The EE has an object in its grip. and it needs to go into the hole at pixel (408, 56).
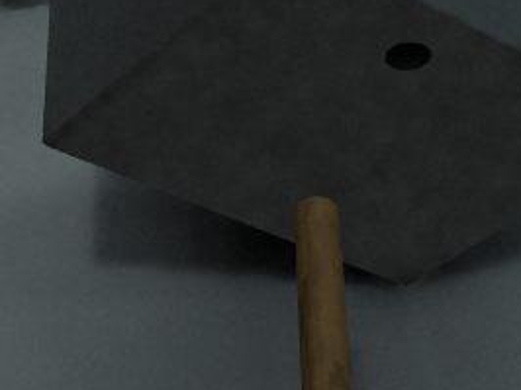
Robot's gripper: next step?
Swing the object's rear end 19 degrees away from the viewer, pivoting on its leading end. Shift the object 19.2 mm to the right and 3.2 mm toward the viewer. Then push it straight in.
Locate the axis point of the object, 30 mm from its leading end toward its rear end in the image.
[323, 325]
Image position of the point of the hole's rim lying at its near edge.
[407, 42]
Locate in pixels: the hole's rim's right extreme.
[431, 54]
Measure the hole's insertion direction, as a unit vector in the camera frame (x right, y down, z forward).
[-0.03, -0.78, 0.62]
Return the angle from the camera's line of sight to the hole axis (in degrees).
53 degrees
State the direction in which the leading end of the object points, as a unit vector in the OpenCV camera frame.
[-0.01, -0.54, 0.84]
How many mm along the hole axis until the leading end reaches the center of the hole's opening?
30.2 mm
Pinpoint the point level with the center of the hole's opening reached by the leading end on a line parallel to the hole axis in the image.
[307, 75]
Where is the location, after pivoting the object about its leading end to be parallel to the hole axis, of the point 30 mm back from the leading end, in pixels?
[325, 361]
